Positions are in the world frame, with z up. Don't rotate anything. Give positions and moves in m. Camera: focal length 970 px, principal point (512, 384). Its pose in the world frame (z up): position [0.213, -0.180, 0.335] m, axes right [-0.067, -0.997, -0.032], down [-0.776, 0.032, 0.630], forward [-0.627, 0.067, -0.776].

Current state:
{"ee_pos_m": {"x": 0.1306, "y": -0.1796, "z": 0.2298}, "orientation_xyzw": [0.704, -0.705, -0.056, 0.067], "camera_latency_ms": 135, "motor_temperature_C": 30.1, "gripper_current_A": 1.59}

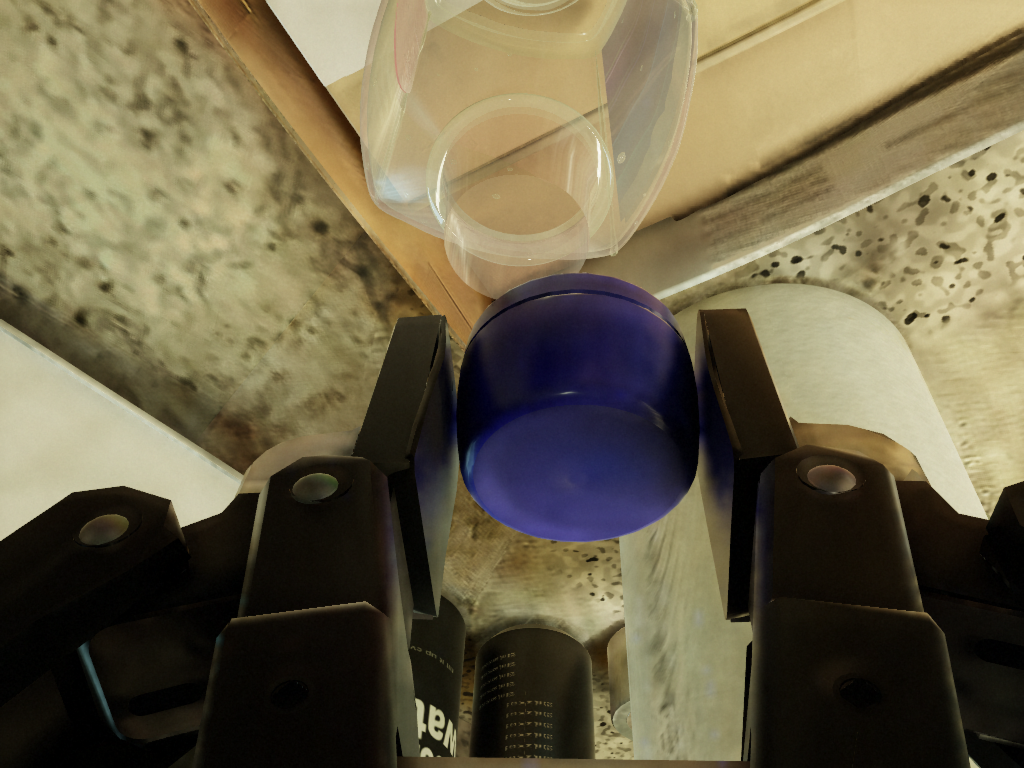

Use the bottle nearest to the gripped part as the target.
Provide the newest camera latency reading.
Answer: 135 ms
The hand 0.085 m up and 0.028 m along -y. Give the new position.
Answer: {"x": 0.1306, "y": -0.2076, "z": 0.3148}
